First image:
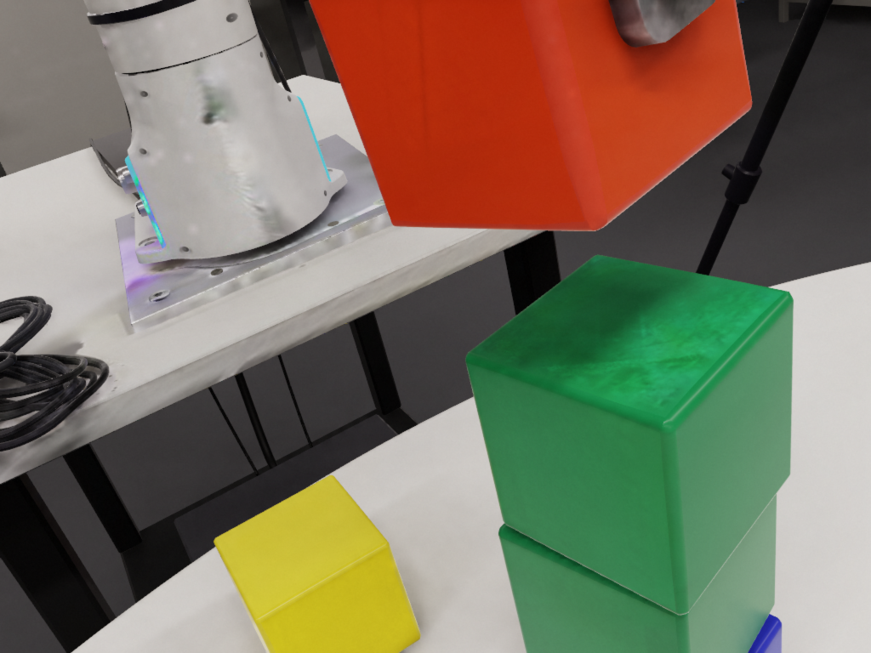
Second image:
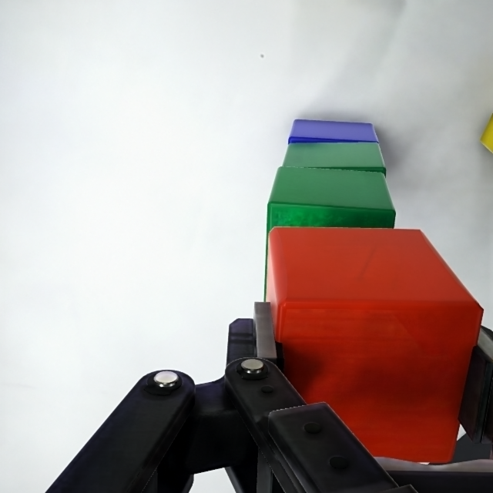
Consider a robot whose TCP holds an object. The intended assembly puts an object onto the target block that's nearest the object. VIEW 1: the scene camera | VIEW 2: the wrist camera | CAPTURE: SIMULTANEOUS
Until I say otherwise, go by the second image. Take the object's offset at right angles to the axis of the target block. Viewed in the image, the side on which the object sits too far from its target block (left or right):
Right

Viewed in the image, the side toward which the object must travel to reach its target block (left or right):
Left

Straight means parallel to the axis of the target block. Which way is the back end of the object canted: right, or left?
It's canted right.

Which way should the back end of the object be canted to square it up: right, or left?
It should be canted left.

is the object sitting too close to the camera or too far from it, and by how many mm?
too close to the camera, 6.2 mm

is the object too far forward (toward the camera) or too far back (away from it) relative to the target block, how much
too far forward, 6.2 mm
